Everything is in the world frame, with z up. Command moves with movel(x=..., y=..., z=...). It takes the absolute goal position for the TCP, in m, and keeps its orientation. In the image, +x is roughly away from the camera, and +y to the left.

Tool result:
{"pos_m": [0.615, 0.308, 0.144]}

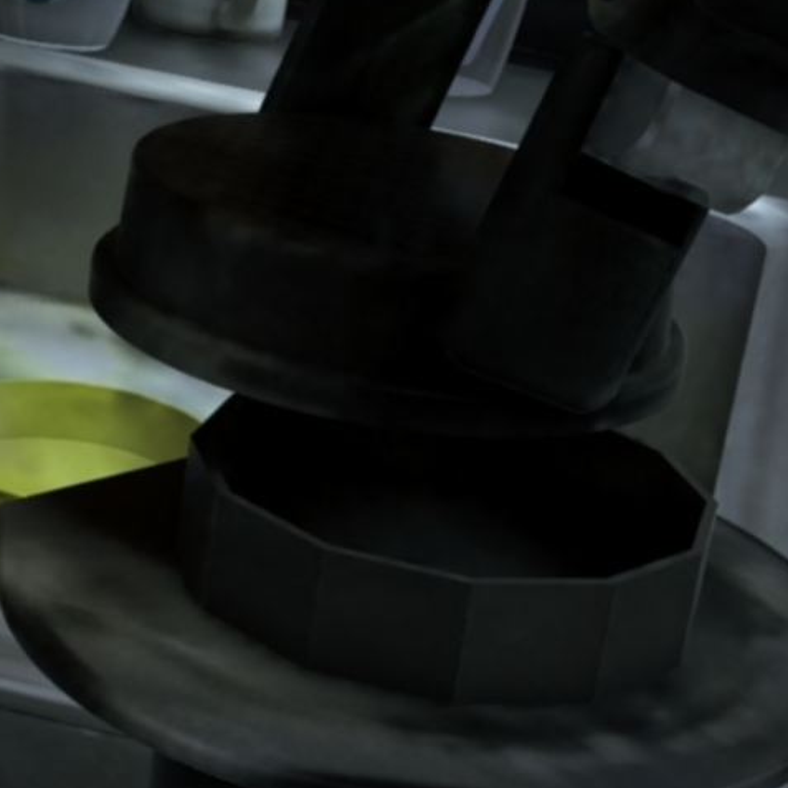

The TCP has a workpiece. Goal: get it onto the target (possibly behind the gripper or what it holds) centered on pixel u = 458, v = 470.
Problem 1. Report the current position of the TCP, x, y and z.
[0.615, 0.308, 0.144]
